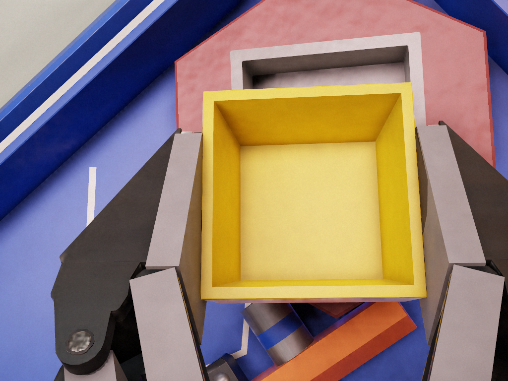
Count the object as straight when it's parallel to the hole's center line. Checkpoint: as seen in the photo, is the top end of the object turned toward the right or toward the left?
right
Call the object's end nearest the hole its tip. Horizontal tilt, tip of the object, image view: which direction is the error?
Left
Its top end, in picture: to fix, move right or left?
left
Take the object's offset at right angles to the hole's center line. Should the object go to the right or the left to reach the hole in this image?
The right
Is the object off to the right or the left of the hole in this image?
The left
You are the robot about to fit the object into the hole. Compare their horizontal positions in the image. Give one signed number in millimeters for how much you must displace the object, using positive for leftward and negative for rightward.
-4 mm
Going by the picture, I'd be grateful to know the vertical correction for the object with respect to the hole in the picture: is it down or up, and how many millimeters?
Up, 23 mm
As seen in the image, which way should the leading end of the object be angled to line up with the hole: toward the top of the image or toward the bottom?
top
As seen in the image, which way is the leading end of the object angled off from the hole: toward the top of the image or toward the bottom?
bottom
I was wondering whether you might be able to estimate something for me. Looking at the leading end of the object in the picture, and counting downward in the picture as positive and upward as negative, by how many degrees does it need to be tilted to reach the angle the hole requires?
-8.7°
